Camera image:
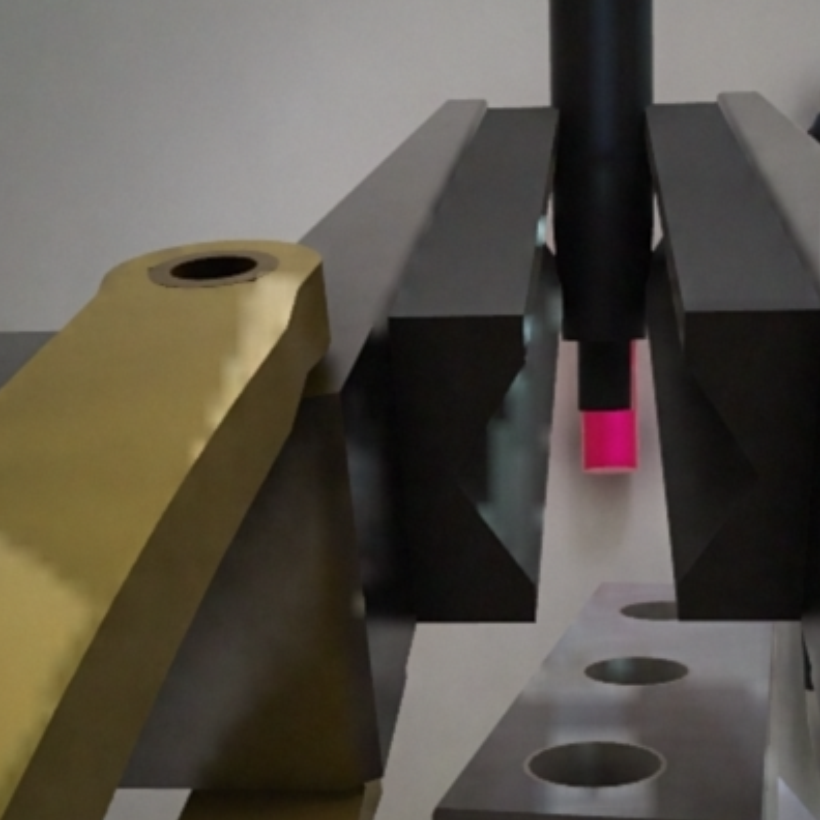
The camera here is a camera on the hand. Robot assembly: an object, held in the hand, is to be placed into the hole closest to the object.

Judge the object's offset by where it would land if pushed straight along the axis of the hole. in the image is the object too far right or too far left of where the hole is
too far left
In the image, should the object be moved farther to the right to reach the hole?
Yes
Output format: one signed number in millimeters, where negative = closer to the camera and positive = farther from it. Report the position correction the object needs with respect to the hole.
7
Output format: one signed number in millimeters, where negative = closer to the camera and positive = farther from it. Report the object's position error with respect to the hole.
-7
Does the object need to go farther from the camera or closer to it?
Farther from the camera, by 7 mm.
